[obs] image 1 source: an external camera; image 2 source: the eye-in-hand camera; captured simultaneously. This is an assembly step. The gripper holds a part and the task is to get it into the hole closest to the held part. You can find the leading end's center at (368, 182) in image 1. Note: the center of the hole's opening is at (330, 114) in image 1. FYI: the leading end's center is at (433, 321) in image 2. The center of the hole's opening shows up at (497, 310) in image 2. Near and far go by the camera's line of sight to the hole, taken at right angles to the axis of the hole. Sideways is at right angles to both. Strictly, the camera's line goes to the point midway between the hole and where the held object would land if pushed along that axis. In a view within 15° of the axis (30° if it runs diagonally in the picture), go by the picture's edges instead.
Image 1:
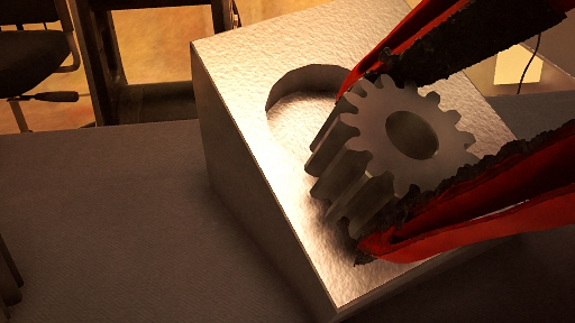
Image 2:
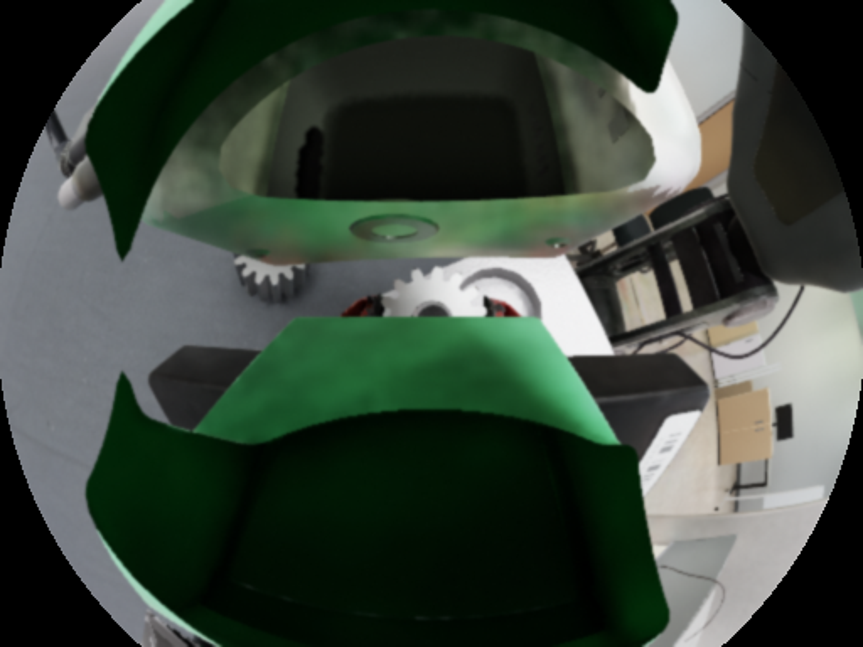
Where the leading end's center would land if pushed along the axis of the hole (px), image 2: (434, 325)
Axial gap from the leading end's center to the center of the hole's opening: 8.6 mm
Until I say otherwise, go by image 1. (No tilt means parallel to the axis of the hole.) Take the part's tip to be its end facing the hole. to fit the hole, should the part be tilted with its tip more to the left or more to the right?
right
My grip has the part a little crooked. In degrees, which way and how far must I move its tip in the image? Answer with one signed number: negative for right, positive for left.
-8.4°
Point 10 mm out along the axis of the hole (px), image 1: (336, 96)
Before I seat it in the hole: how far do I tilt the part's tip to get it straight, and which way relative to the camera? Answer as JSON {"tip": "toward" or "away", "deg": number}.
{"tip": "away", "deg": 8.5}
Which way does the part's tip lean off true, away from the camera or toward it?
Toward
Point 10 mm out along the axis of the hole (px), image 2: (500, 305)
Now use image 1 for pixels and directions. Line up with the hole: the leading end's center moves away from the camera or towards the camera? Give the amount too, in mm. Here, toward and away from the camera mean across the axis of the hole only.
Away, 23.7 mm
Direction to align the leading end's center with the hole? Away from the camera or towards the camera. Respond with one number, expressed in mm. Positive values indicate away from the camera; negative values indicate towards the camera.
23.7
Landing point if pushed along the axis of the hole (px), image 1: (361, 194)
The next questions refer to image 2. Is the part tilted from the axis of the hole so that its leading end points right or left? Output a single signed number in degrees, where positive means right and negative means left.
-3.3
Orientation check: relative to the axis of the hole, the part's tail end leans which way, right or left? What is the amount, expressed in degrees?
Right, 3.3°
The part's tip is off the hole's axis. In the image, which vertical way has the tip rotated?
Up
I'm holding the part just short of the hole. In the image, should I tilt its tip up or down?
Down
